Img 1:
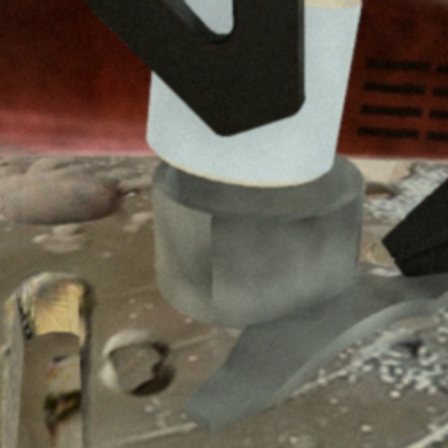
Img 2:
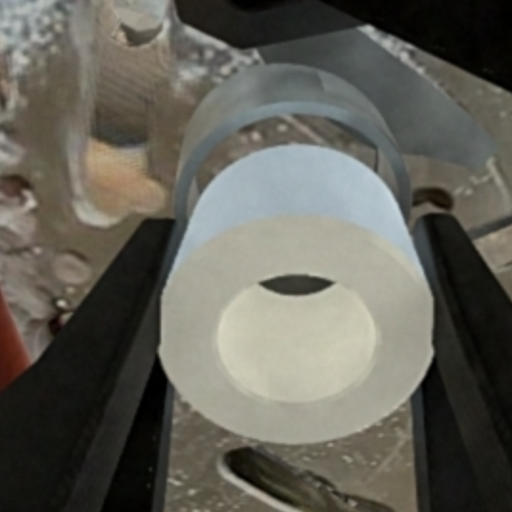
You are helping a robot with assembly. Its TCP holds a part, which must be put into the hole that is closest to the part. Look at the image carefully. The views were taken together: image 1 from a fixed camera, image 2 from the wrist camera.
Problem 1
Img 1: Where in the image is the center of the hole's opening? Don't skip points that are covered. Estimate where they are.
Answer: (259, 174)

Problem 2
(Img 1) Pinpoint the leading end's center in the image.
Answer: (240, 155)

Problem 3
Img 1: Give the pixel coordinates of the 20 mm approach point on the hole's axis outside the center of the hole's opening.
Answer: (261, 71)

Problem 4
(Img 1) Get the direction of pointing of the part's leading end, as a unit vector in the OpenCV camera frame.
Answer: [-0.17, 0.90, 0.41]

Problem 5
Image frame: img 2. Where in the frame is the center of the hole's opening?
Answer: (294, 211)

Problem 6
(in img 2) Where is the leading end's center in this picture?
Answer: (296, 242)

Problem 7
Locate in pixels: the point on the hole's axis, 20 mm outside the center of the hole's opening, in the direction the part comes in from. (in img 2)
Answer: (304, 276)

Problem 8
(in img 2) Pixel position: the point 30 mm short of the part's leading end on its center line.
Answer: (296, 335)

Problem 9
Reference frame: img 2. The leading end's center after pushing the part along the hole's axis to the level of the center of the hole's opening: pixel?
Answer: (294, 231)

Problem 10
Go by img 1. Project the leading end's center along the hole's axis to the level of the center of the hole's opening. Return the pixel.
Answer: (239, 173)

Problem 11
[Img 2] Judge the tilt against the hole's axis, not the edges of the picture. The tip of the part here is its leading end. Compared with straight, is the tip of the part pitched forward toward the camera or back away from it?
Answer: The tip is pitched back away from the camera.

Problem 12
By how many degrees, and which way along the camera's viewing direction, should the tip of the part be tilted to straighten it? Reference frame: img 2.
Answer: 6.8° toward the camera

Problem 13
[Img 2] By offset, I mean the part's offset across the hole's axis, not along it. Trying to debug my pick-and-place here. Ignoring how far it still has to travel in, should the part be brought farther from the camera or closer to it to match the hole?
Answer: Closer

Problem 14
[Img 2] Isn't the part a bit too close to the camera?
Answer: No

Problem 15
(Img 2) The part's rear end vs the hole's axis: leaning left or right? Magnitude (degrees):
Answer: left, 3.3°

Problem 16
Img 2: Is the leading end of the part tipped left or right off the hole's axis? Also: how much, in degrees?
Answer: right, 3.3°

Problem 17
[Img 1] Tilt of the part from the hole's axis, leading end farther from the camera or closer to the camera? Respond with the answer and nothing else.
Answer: closer

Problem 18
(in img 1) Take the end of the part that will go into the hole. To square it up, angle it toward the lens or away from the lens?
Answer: Away from the lens

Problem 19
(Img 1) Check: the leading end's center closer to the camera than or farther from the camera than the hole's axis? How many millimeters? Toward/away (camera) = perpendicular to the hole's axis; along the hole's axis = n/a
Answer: farther, 0.4 mm
